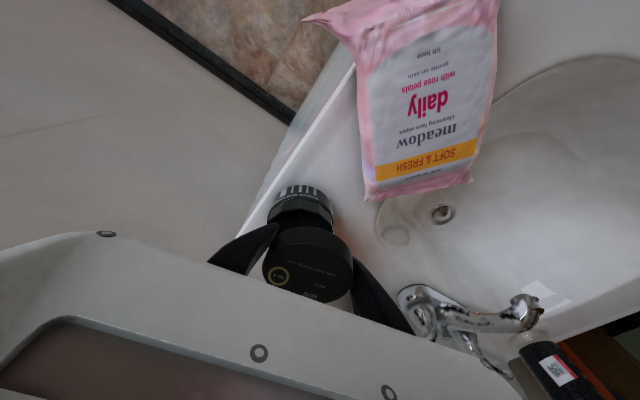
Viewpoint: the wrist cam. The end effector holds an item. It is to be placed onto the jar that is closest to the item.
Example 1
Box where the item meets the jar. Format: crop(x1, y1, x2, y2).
crop(220, 130, 400, 310)
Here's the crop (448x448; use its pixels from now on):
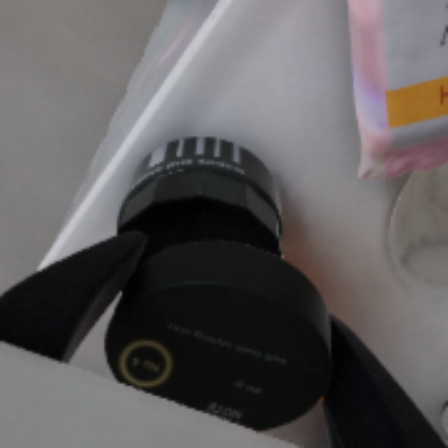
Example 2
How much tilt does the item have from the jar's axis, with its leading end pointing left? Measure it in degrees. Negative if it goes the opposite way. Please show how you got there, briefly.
Leading end at (224, 320)
10 mm back along its center line: (220, 343)
If it were straight, that would be at (223, 343)
The difference has a component of 3.5 px left
At about 2.99 px/mm, that's 3.5 / 2.99 = 1.2 mm
Its tail end leans asin(1.2 / 10) = 7° that way, so its leading end points right
=> -7
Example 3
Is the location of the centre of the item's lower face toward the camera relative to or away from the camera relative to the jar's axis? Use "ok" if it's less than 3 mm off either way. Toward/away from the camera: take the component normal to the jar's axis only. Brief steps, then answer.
Leading end at (224, 320), jar at (197, 266)
Gap along the axis ≈ 21.5 mm
Pushed straight on, it lands at (225, 277)
Its miss has a component of 9.6 px away from the camera
Scale that way ≈ 1.95 px/mm
Offset = 9.6 / 1.95 = 4.9 mm
=> away
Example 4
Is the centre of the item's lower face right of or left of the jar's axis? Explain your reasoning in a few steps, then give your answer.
Leading end at (224, 320), jar at (197, 266)
Gap along the axis ≈ 21.5 mm
Pushed straight on, it lands at (225, 277)
Its miss has a component of 29.2 px right
Scale that way ≈ 2.62 px/mm
Offset = 29.2 / 2.62 = 11.1 mm
=> right
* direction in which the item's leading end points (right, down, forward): [0.10, -0.52, 0.85]
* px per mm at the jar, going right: 2.6
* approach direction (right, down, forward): [-0.02, -0.53, 0.85]
